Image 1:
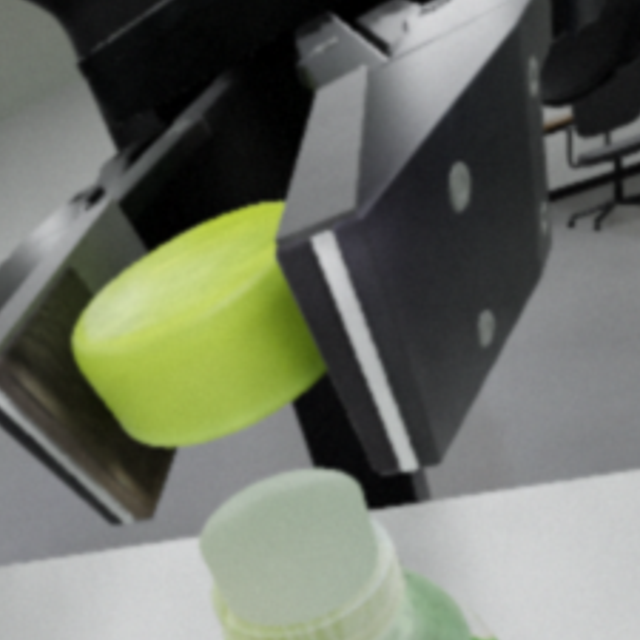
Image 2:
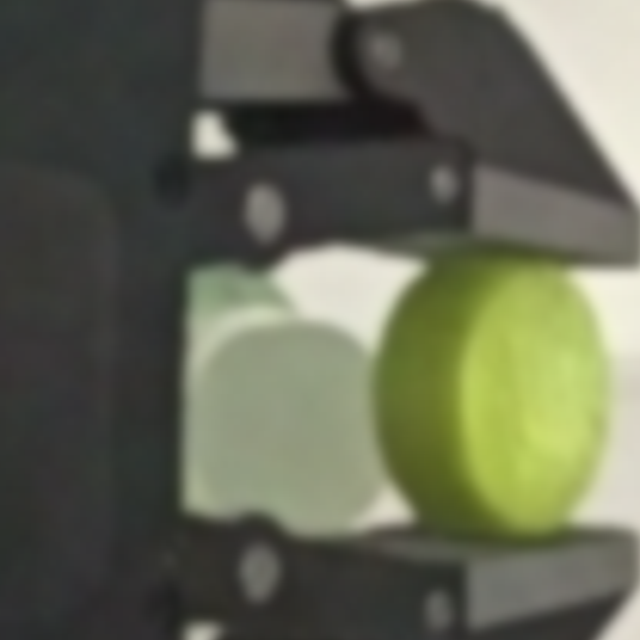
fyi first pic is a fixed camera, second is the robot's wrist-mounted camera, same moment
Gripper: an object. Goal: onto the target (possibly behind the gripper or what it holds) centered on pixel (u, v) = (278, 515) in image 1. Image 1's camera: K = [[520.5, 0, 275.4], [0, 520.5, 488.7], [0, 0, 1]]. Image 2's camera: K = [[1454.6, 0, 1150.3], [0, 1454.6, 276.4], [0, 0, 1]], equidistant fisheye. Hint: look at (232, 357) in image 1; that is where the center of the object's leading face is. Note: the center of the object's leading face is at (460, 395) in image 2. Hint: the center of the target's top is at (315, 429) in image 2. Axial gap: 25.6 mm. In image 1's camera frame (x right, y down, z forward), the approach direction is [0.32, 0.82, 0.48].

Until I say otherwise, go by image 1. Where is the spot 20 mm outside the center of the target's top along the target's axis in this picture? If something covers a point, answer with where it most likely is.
(230, 395)

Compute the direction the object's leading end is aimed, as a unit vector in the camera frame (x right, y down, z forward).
[0.40, 0.66, 0.64]

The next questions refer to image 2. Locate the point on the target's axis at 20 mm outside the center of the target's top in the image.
(409, 429)

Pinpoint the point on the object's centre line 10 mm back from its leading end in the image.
(533, 396)

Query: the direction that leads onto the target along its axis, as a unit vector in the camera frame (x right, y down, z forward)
[-0.91, 0.07, 0.41]

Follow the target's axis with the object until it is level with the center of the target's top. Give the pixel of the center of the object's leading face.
(335, 398)

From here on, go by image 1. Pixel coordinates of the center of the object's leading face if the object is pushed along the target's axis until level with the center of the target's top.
(297, 525)

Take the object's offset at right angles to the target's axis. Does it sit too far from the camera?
No.

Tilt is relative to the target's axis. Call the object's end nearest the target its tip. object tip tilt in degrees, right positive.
7

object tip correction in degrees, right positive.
-7

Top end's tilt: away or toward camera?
toward

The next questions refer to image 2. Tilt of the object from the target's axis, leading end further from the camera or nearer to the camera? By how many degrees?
Nearer, 14 degrees

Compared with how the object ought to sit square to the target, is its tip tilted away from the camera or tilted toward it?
Toward it
